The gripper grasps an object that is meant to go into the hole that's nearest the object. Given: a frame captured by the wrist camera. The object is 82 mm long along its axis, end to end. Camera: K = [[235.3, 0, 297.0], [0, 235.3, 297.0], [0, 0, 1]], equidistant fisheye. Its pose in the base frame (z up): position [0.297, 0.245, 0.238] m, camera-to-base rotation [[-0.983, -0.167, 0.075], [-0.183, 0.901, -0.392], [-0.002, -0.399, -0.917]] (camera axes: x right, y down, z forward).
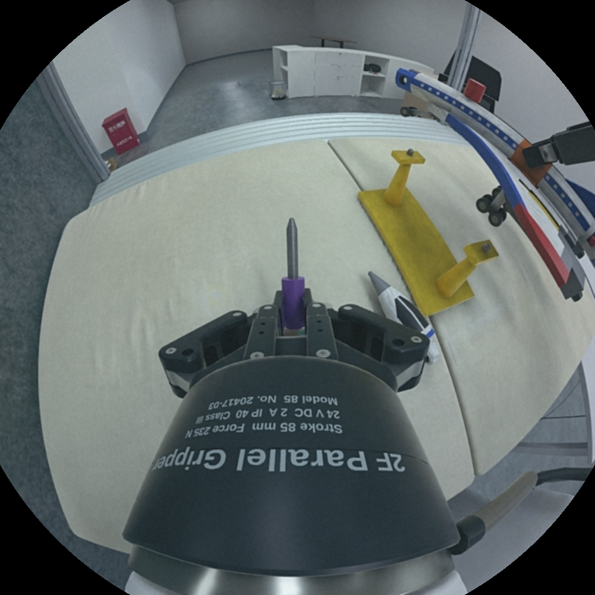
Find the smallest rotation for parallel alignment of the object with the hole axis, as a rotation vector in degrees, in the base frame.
[9, 1, -1]
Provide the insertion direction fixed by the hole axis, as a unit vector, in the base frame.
[-0.16, 0.85, -0.50]
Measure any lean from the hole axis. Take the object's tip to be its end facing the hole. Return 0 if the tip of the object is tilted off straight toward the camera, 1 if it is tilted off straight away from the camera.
1
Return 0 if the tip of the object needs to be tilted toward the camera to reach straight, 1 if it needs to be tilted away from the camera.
0
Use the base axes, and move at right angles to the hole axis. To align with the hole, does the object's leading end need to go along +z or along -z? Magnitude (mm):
Can't tell exactly from this view: somewhere between 8 mm -z and 7 mm +z. I'd look again from closer, or from another side.
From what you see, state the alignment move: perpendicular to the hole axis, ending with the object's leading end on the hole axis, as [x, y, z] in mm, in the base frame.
[-13.2, -2.4, 0.0]
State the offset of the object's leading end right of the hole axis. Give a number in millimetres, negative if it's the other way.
-13
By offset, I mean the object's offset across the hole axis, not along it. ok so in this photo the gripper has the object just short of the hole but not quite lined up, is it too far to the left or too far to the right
too far to the left
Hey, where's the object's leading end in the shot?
(294, 325)
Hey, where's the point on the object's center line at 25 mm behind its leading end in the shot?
(293, 294)
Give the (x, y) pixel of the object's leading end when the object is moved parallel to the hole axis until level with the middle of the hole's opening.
(294, 332)
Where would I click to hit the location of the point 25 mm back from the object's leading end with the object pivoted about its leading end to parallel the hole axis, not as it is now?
(294, 293)
